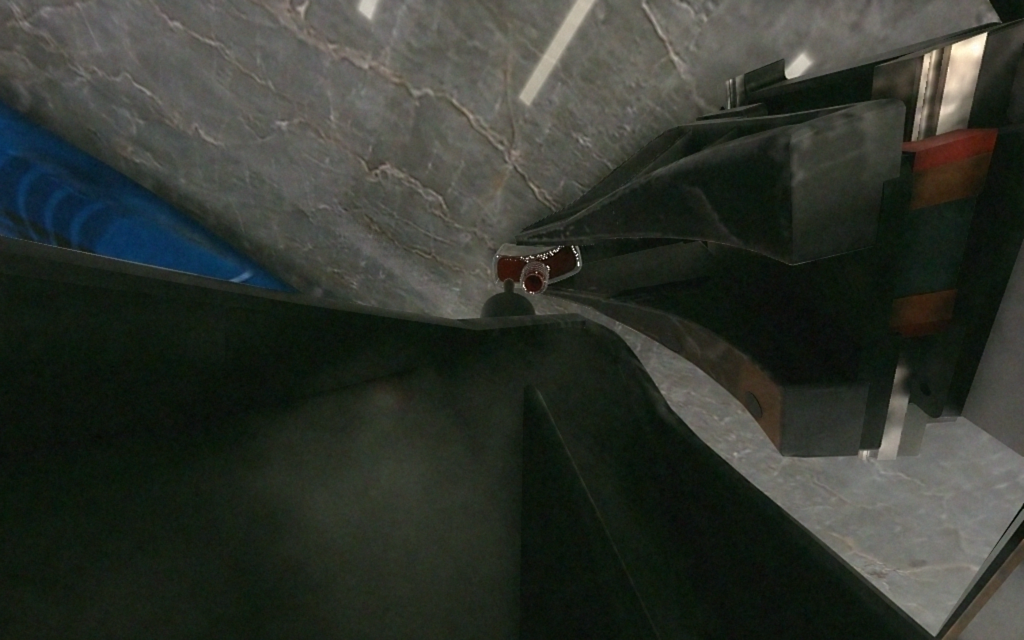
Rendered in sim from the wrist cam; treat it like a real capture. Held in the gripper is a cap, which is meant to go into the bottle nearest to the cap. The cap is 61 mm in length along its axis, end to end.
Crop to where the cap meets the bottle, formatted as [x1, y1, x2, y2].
[450, 180, 580, 310]
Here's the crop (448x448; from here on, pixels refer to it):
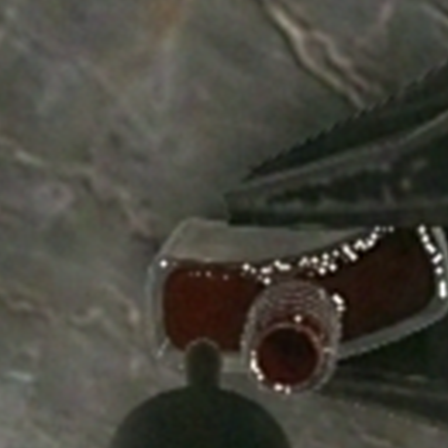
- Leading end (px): [203, 354]
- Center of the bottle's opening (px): [287, 357]
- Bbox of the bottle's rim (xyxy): [257, 328, 317, 385]
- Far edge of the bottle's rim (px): [279, 384]
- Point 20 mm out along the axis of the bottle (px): [273, 428]
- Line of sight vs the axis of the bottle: 22 degrees
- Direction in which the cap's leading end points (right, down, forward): [0.01, -0.48, 0.88]
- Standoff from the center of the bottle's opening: 23.4 mm
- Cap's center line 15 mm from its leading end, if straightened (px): [179, 418]
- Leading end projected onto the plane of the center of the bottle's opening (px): [230, 281]

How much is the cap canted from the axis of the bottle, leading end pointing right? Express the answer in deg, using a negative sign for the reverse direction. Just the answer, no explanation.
-7

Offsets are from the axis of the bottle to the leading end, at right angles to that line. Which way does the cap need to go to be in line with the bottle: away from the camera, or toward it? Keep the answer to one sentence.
It needs to go away from the camera.

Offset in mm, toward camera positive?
7.4 mm

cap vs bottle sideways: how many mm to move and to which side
8.9 mm, right

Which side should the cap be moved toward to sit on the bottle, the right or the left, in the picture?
right
